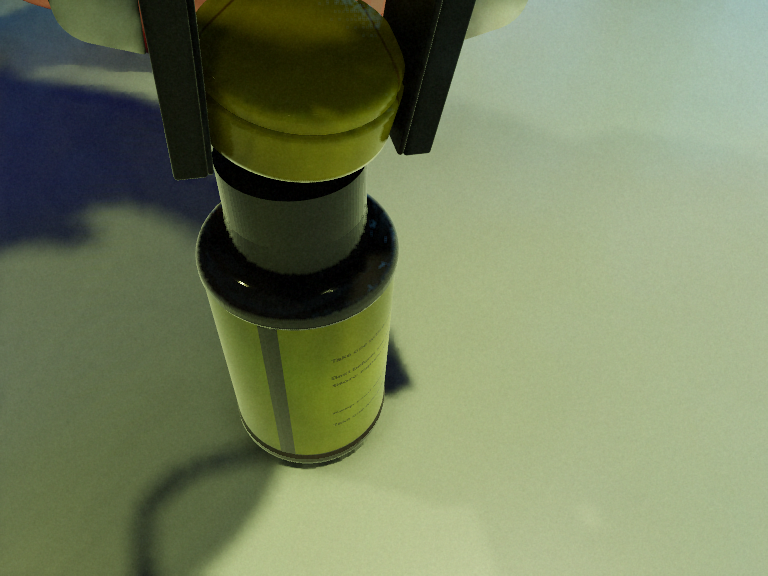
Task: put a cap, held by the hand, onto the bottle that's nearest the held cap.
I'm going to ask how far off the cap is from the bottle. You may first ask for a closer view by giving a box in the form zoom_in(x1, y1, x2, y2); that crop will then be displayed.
zoom_in(130, 0, 440, 310)
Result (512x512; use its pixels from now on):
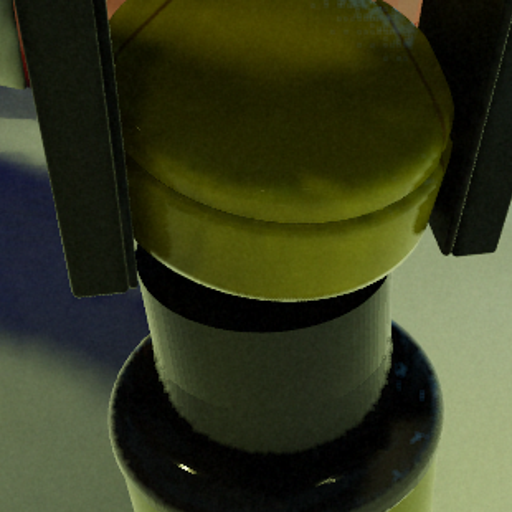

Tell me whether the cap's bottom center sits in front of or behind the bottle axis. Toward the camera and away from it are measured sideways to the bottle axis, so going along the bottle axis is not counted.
Behind

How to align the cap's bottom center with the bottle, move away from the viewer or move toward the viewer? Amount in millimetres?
Toward, 3.1 mm

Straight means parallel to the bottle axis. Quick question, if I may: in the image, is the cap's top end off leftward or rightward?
It is off 7° rightward.

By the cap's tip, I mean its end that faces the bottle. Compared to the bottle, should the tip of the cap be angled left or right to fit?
Right.

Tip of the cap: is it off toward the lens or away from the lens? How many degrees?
Away from the lens, 11°

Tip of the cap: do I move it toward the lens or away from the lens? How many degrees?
Toward the lens, 11°

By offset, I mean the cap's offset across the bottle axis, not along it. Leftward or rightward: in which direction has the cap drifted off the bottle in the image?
Rightward

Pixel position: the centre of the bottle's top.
(266, 247)

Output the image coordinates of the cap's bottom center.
(273, 176)

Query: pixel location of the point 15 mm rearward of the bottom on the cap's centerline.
(281, 73)

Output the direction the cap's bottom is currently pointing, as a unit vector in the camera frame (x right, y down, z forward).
[-0.19, 0.50, 0.85]

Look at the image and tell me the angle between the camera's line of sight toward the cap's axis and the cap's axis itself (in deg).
47°

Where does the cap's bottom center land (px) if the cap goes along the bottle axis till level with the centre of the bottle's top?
(278, 232)

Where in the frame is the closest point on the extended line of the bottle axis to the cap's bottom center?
(260, 191)
